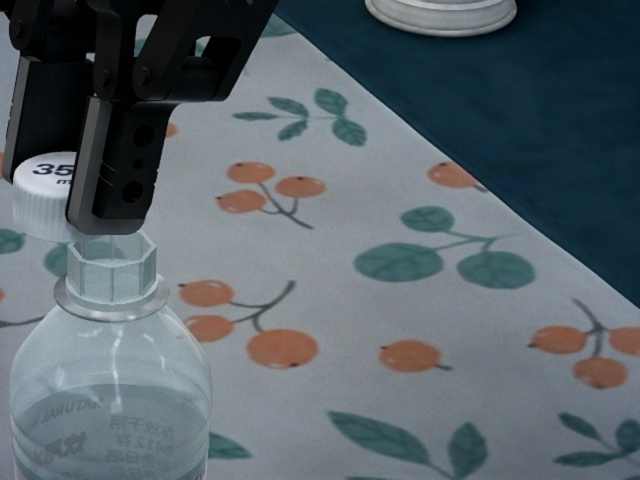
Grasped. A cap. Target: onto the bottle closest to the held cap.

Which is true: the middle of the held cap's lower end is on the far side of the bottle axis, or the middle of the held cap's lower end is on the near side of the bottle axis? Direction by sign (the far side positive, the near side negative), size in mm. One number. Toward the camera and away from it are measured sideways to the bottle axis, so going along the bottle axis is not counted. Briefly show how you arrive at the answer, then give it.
Lower end at (66, 219), bottle at (111, 245)
Gap along the axis ≈ 3.0 mm
Pushed straight on, it lands at (66, 228)
Its miss has a component of 17.1 px to the far side
Scale that way ≈ 1.75 px/mm
Offset = 17.1 / 1.75 = 9.8 mm
=> +9.8
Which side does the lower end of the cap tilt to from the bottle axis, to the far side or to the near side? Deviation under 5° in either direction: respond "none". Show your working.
If it were straight, the cap would be seen about 61° from end-on
It's seen about 63° from end-on
Its upper end leans 63 - 61 = 2° to the far side, so its lower end points to the near side
=> none
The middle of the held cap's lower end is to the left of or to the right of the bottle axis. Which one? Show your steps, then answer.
Lower end at (66, 219), bottle at (111, 245)
Gap along the axis ≈ 3.0 mm
Pushed straight on, it lands at (66, 228)
Its miss has a component of 45.1 px left
Scale that way ≈ 3.6 px/mm
Offset = 45.1 / 3.6 = 12.5 mm
=> left
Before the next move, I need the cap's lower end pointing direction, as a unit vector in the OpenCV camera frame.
[-0.04, 0.89, 0.45]
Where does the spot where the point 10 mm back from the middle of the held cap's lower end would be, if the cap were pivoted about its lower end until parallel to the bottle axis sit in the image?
(66, 187)
